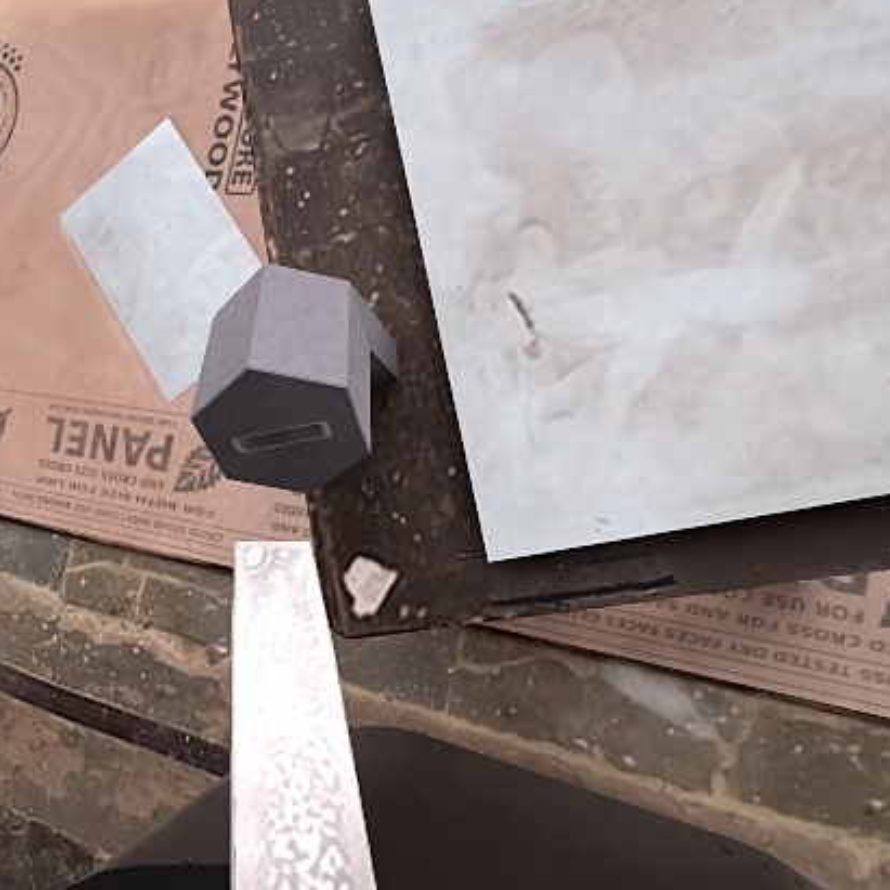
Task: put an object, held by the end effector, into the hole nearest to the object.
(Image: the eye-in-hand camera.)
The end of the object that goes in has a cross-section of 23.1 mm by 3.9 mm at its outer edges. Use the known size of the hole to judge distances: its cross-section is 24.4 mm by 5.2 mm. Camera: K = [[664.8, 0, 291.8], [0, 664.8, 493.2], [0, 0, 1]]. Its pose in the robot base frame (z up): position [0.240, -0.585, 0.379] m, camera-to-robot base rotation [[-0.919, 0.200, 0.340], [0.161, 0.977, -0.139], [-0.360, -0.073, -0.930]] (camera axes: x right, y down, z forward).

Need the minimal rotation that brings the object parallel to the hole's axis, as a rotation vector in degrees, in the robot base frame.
[6, 4, -7]
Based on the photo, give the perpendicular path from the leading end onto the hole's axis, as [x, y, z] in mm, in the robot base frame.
[-2.2, -3.4, 5.0]
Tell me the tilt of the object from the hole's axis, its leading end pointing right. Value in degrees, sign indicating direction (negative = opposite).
-9.6
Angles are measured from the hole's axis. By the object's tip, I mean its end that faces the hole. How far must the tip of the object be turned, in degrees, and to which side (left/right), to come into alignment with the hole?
9.6 degrees, right
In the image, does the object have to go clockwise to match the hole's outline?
No.
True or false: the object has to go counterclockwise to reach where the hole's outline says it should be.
True.
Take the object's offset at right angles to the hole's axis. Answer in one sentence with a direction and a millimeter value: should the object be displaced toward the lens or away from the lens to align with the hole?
It should be displaced 6.4 mm toward the lens.
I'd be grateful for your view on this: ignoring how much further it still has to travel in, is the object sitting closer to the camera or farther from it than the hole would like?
farther
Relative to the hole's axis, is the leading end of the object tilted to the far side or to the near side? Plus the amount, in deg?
1.3° to the near side
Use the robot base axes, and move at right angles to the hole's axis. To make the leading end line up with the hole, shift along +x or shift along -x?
-x
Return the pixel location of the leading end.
(272, 544)
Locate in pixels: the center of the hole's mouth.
(281, 437)
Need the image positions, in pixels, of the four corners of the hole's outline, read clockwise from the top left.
(237, 438), (320, 422), (326, 436), (243, 451)
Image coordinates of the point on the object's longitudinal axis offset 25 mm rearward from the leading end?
(281, 634)
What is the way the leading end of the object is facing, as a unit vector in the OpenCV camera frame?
[-0.10, -0.79, 0.61]
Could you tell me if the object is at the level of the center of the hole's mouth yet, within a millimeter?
No
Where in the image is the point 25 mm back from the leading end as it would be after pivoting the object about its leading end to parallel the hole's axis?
(263, 632)
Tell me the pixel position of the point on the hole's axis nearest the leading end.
(270, 529)
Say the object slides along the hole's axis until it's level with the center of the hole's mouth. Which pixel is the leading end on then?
(282, 453)
